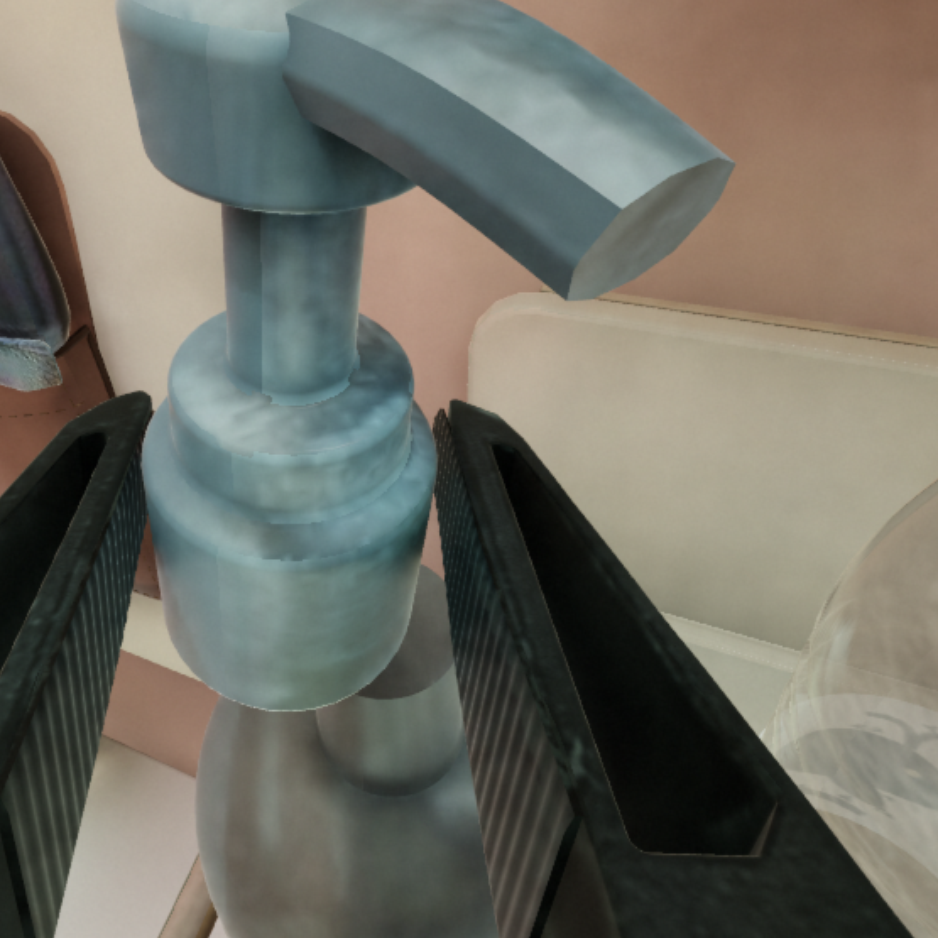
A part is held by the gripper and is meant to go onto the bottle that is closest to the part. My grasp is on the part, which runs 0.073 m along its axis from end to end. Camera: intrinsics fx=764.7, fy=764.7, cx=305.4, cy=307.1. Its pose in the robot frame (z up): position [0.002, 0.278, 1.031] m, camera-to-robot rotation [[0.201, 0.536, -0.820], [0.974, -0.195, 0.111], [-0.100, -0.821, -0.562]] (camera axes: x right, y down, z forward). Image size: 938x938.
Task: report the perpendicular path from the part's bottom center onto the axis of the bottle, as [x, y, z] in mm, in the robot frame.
[-8.0, 13.1, 0.0]
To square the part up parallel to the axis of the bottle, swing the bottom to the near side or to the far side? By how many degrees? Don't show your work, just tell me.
3° to the near side
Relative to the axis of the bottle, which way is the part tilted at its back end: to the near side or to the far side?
near side
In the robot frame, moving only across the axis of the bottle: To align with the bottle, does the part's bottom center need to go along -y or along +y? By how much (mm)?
13 mm +y
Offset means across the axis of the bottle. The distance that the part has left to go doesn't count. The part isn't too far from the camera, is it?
No, it isn't.
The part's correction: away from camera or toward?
Away from the camera.
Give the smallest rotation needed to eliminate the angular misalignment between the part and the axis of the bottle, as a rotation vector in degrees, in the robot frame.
[7, -4, 0]
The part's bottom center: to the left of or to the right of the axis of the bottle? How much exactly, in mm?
12 mm left
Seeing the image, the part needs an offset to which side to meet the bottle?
The right
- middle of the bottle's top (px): (382, 620)
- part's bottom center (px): (287, 589)
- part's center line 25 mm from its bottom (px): (290, 444)
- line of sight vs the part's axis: 33°
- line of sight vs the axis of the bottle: 33°
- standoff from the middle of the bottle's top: 24 mm
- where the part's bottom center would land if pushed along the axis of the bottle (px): (307, 694)
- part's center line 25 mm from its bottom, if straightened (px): (259, 438)
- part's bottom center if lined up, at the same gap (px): (374, 514)
